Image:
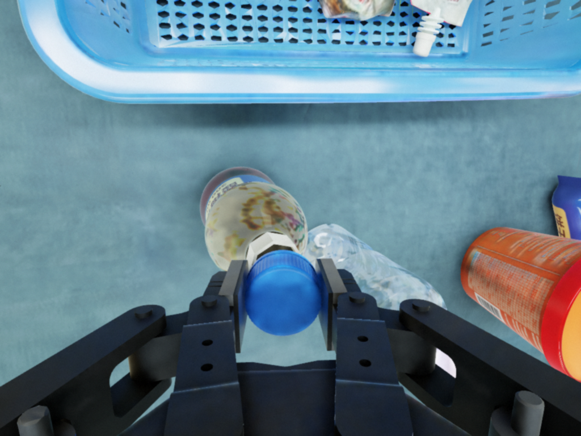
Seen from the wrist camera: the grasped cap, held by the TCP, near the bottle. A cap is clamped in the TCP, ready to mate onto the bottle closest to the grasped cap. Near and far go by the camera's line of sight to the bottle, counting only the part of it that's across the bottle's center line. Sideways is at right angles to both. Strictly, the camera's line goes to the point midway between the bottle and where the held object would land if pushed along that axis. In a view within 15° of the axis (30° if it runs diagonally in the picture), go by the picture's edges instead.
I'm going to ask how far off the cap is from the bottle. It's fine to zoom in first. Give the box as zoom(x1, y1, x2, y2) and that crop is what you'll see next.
zoom(230, 210, 350, 330)
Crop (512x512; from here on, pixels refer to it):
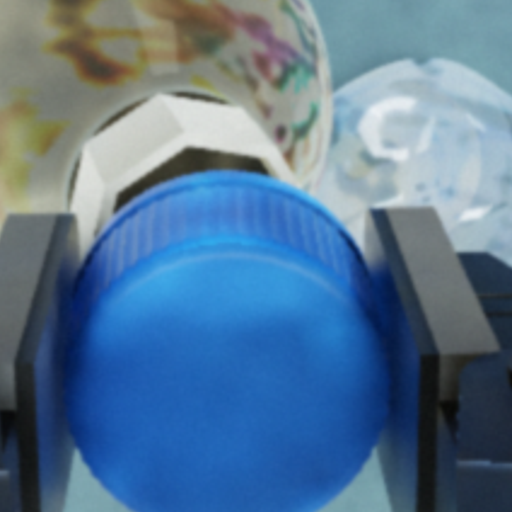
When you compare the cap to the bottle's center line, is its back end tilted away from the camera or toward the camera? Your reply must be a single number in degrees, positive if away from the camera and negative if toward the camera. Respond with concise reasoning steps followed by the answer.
Leading end at [223, 314]
10 mm back along its center line: [225, 358]
If it were straight, that would be at [247, 356]
The difference has a component of 8.9 px toward the camera
At about 9.47 px/mm, that's 8.9 / 9.47 = 0.9 mm
Its back end leans asin(0.9 / 10) = 5° that way, so its leading end points away from the camera
Final answer: -5
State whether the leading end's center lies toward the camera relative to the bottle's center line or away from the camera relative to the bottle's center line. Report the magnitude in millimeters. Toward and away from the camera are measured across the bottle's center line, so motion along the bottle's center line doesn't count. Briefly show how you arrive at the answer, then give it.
Leading end at [223, 314], bottle at [204, 247]
Gap along the axis ≈ 5.6 mm
Pushed straight on, it lands at [211, 292]
Its miss has a component of 42.5 px away from the camera
Scale that way ≈ 8.8 px/mm
Offset = 42.5 / 8.8 = 4.8 mm
Final answer: Away, 4.8 mm
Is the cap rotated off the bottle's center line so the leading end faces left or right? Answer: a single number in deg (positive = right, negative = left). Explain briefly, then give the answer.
Leading end at [223, 314]
10 mm back along its center line: [225, 358]
If it were straight, that would be at [247, 356]
The difference has a component of 19.1 px left
At about 10.67 px/mm, that's 19.1 / 10.67 = 1.8 mm
Its back end leans asin(1.8 / 10) = 10° that way, so its leading end points right
Final answer: 10
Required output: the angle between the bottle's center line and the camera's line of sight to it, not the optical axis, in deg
24°
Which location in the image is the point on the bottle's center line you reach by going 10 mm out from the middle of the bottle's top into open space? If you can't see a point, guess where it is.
[226, 283]
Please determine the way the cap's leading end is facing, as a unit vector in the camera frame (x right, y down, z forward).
[-0.05, -0.23, 0.97]
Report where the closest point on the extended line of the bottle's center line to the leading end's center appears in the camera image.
[216, 267]
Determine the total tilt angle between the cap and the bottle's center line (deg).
12°
